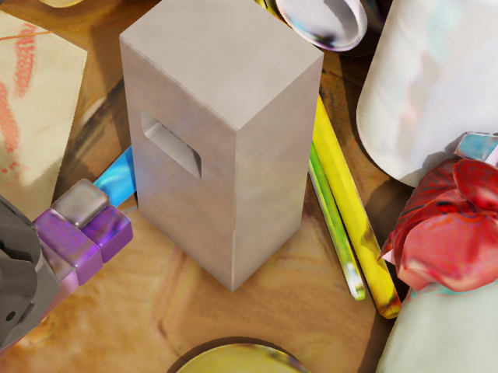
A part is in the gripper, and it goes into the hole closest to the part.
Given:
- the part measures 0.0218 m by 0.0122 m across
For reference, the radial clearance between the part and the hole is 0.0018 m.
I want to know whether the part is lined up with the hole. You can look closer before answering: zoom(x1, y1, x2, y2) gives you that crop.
zoom(30, 40, 250, 260)
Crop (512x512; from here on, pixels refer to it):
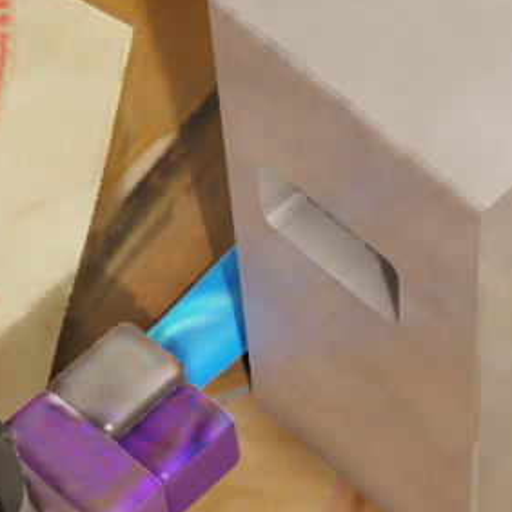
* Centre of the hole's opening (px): (328, 242)
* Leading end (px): (188, 383)
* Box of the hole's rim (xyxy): [255, 153, 399, 330]
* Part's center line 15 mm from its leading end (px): (101, 459)
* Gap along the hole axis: 26 mm
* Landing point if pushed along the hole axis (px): (331, 257)
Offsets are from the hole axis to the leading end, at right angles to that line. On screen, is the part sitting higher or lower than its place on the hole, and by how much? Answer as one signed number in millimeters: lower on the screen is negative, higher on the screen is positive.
-2 mm
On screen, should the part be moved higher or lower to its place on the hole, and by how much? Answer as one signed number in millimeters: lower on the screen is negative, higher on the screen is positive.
+2 mm
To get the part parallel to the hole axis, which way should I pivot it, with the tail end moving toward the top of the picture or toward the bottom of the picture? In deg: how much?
0.0°
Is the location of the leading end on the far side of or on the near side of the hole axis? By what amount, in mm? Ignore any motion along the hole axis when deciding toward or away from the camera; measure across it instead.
3 mm to the far side
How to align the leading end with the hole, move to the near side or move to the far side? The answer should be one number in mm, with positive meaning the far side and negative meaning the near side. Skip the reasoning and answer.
-3
